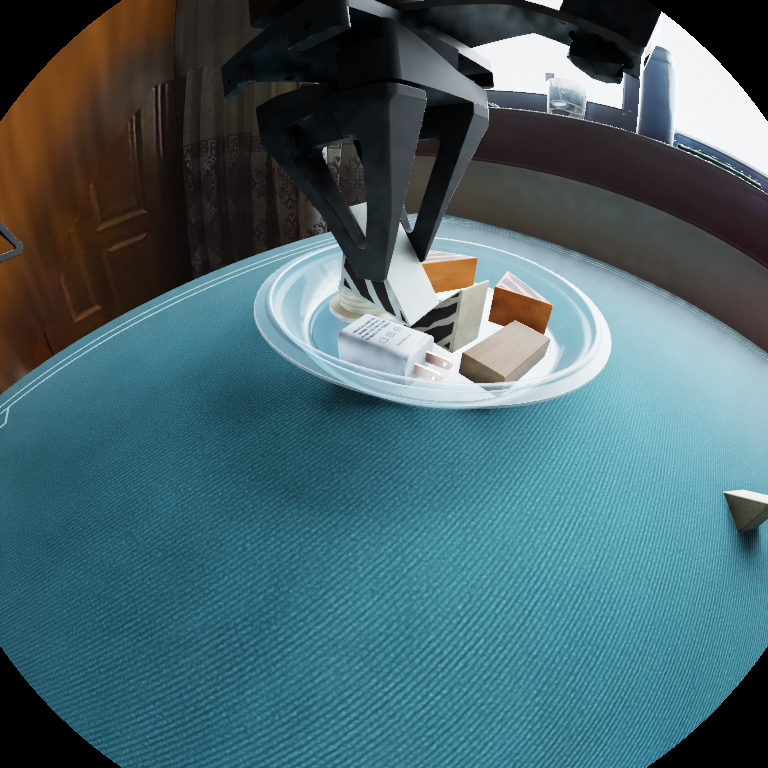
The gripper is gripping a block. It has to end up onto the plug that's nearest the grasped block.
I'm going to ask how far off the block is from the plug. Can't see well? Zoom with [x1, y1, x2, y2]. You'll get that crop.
[240, 160, 490, 410]
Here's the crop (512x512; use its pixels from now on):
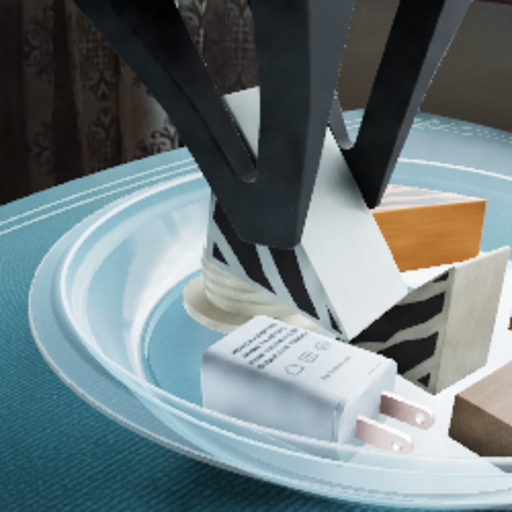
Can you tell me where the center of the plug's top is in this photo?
(298, 353)
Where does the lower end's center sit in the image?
(307, 276)
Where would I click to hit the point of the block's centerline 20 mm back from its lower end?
(322, 203)
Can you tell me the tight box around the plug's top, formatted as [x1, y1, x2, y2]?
[200, 311, 397, 406]
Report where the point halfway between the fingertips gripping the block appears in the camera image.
(314, 223)
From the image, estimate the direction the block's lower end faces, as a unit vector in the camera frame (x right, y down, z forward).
[-0.16, 0.63, 0.76]
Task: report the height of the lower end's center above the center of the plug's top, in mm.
21
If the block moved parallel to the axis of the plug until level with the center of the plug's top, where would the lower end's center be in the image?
(305, 352)
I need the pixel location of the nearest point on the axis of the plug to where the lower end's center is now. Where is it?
(299, 276)
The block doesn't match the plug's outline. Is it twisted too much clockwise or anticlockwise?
clockwise
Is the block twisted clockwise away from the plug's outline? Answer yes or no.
Yes
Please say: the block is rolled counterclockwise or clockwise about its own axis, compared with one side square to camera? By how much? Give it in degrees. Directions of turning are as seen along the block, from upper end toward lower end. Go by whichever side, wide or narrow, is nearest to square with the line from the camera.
29° clockwise
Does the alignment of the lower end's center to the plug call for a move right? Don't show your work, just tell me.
No
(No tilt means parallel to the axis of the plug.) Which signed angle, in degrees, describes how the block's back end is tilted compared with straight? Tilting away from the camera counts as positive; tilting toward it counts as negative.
-10°
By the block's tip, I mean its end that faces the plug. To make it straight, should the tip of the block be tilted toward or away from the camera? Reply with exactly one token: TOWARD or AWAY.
TOWARD
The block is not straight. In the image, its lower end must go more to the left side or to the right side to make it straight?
right
